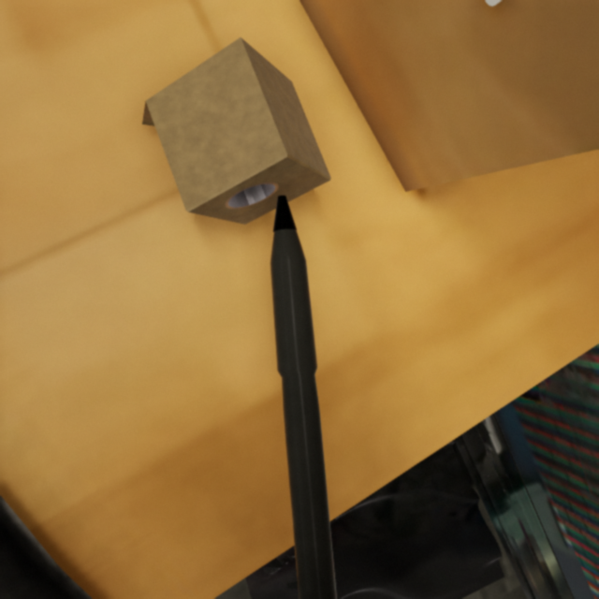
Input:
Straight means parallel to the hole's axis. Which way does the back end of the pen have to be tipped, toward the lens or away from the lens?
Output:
Toward the lens

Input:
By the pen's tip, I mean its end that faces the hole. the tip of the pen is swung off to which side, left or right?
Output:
right

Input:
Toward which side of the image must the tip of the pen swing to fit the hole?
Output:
Left

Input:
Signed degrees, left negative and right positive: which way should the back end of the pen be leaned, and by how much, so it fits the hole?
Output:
+16°

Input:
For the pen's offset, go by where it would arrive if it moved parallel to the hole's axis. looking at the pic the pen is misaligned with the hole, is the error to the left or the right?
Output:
to the right
